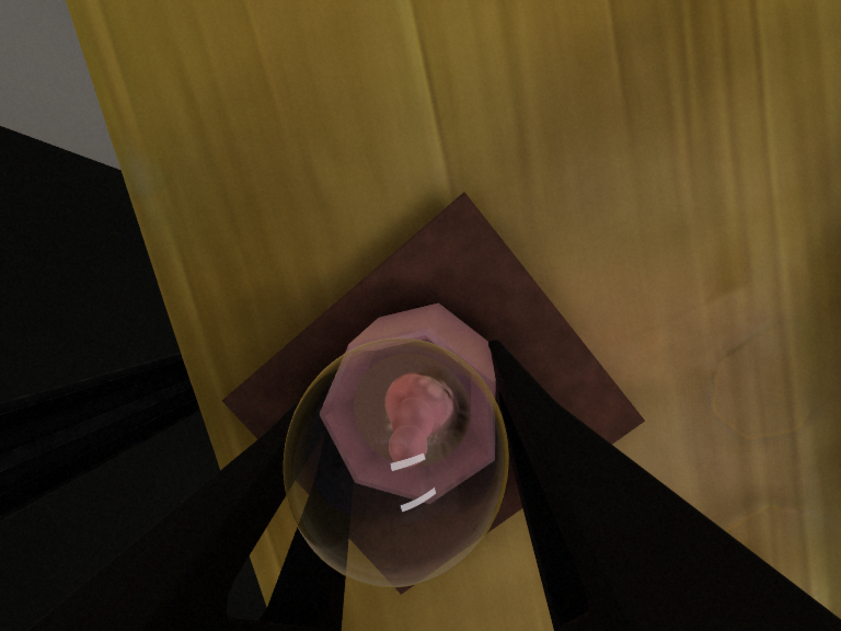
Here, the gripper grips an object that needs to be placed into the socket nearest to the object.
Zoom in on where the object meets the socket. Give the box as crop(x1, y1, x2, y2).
crop(280, 221, 690, 631)
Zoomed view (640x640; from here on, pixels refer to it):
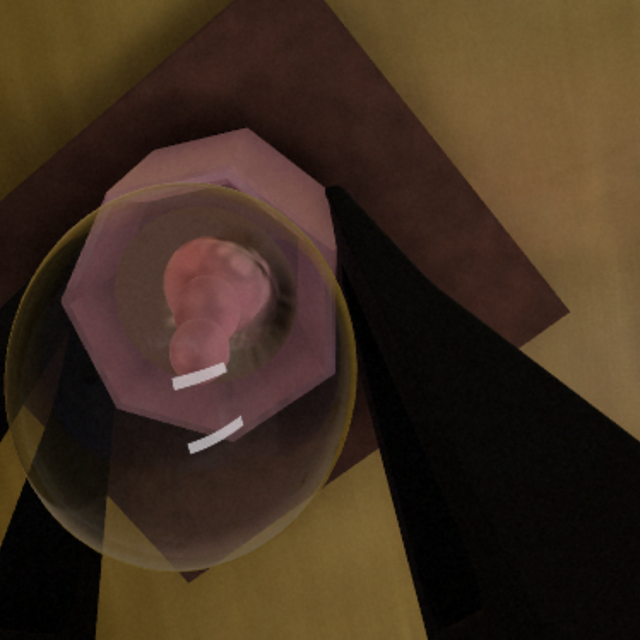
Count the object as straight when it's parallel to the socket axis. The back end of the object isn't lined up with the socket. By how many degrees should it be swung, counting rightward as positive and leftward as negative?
+5°
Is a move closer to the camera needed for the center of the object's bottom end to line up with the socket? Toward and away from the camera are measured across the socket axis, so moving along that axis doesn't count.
No
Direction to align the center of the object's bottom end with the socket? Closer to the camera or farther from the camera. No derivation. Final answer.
Farther
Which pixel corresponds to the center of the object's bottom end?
(224, 234)
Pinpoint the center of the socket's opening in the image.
(220, 240)
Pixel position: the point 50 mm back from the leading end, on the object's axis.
(176, 365)
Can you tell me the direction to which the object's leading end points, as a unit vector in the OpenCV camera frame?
[0.12, -0.11, 0.99]
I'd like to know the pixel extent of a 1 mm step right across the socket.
4.3
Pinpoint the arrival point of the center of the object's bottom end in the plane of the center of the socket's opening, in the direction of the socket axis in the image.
(224, 231)
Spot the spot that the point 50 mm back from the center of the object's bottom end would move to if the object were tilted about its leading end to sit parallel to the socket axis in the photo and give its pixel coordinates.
(218, 369)
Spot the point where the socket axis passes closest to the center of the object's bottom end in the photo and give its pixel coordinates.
(220, 244)
